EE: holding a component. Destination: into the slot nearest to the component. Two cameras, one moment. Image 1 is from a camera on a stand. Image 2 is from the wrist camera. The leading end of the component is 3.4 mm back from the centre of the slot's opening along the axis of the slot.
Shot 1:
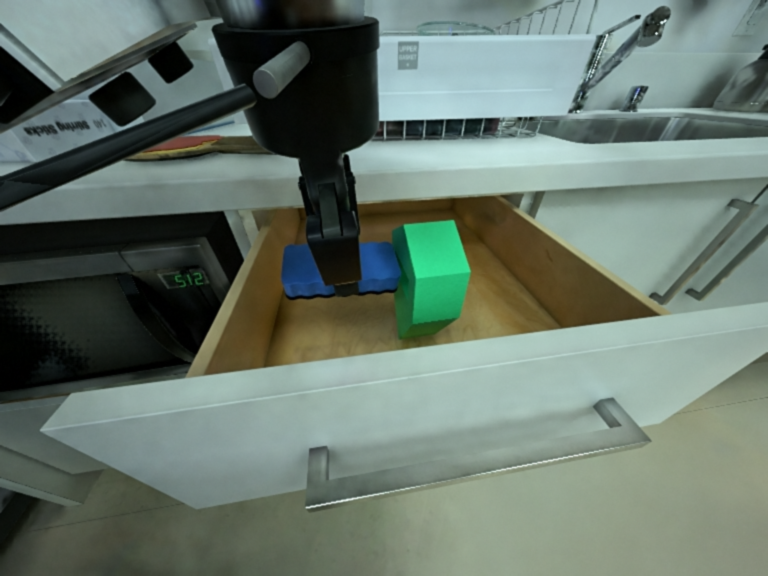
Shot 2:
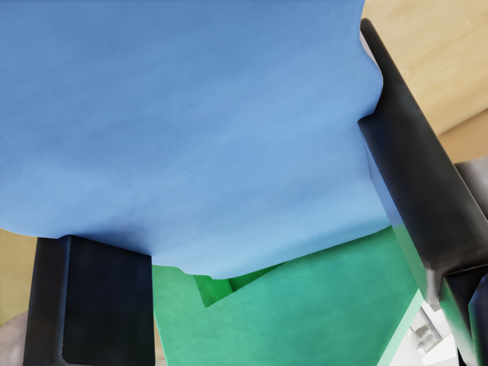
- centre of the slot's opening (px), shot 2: [264, 232]
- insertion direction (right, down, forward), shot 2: [0.39, 0.40, 0.83]

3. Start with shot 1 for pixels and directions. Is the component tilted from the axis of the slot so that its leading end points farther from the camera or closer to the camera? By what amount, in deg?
farther, 4°

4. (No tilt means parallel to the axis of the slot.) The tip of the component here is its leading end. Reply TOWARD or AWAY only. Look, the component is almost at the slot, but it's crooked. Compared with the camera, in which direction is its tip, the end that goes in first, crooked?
AWAY
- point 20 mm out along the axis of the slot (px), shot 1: [381, 276]
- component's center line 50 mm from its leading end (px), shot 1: [345, 268]
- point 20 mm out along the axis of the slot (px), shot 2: [239, 210]
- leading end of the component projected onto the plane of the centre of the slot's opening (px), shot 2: [296, 224]

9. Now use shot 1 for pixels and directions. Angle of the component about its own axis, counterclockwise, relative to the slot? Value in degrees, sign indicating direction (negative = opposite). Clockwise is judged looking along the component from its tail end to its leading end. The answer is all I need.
-12
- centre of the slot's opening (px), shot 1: [401, 273]
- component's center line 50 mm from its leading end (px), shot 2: [223, 155]
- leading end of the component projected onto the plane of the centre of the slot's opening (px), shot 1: [398, 265]

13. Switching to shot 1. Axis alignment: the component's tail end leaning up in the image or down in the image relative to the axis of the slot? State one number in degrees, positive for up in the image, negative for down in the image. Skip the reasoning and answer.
3

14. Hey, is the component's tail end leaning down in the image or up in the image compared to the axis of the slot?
up
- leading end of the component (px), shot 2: [293, 220]
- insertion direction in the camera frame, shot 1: [0.98, -0.12, 0.14]

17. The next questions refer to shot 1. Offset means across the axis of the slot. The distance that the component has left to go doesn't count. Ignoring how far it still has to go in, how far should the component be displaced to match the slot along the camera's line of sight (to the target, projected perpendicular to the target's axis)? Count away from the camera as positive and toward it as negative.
-7 mm
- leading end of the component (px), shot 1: [395, 266]
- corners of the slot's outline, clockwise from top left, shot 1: [395, 249], [408, 280], [407, 300], [394, 268]
